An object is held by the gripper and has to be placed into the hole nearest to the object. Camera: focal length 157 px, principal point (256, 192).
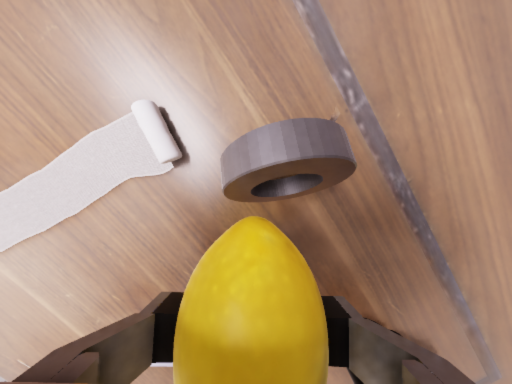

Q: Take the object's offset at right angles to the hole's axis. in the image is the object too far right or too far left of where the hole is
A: too far left
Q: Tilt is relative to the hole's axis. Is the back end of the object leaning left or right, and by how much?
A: Left, 10.3°
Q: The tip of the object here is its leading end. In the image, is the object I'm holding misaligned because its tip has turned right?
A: Yes
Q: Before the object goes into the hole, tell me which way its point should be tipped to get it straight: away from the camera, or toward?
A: Away
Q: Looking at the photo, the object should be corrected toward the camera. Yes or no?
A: No
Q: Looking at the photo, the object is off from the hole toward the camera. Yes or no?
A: Yes
